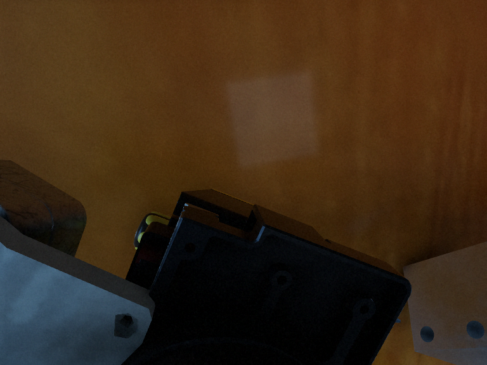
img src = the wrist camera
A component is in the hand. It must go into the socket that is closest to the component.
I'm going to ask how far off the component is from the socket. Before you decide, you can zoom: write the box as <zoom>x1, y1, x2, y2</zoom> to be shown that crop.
<zoom>380, 265, 480, 365</zoom>
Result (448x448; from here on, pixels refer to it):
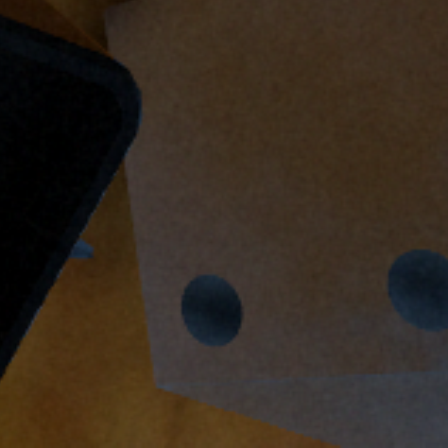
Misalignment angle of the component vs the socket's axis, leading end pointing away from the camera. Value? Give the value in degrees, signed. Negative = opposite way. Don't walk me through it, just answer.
-7
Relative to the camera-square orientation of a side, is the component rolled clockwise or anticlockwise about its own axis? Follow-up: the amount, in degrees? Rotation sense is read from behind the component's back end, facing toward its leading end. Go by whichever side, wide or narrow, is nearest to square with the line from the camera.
22 degrees anticlockwise
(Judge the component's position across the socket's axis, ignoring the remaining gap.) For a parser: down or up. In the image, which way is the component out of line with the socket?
up
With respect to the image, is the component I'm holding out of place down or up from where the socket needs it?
up
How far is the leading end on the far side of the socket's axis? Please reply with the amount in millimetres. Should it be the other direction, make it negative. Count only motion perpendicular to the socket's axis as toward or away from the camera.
-2
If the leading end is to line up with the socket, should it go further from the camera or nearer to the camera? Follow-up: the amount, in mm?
2 mm further
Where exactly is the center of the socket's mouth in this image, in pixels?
x=211, y=310
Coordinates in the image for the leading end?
x=90, y=253
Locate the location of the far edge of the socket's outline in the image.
x=181, y=299
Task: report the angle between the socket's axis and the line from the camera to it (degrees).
38
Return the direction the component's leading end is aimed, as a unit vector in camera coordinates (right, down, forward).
[0.92, 0.37, 0.16]
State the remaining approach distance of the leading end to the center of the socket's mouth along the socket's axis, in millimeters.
26 mm
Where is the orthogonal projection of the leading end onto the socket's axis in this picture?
x=78, y=263
